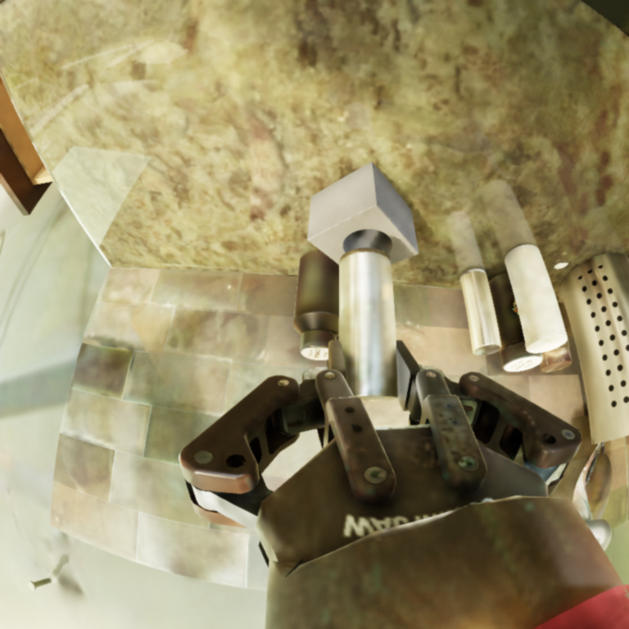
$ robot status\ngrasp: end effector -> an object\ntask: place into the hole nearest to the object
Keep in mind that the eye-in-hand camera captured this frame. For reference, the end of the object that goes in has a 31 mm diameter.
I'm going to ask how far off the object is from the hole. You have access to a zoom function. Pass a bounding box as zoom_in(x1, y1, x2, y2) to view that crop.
zoom_in(210, 100, 560, 450)
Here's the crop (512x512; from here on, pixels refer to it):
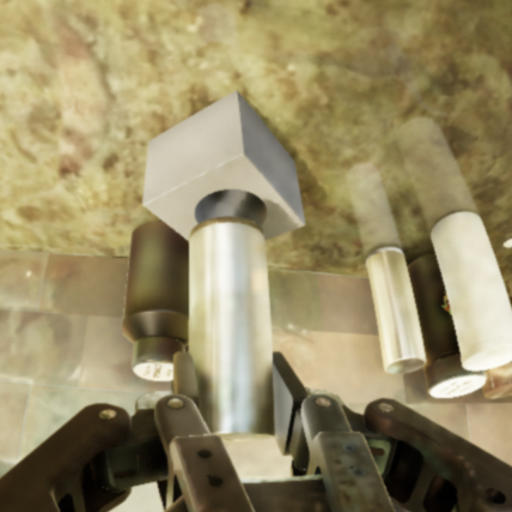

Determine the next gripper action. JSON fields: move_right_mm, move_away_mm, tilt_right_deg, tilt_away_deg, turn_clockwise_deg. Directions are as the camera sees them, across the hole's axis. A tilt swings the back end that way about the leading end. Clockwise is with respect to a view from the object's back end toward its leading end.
{"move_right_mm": 2.1, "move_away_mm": 10.2, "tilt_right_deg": -1, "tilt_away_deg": -7, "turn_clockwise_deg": 0}

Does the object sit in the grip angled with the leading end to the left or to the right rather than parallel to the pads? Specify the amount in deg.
1 degree right

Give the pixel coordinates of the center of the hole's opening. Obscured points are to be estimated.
(230, 214)

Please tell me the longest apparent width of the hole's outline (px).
73

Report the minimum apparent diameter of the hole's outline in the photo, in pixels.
47

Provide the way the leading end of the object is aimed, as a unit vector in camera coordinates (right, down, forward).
[0.03, -0.93, 0.36]

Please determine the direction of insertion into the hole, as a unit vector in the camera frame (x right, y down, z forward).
[0.06, -0.89, 0.46]

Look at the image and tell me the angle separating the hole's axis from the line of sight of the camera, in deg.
50

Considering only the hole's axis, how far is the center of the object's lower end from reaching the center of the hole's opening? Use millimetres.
21 mm

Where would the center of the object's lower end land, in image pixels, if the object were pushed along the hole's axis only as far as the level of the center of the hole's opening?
(225, 199)
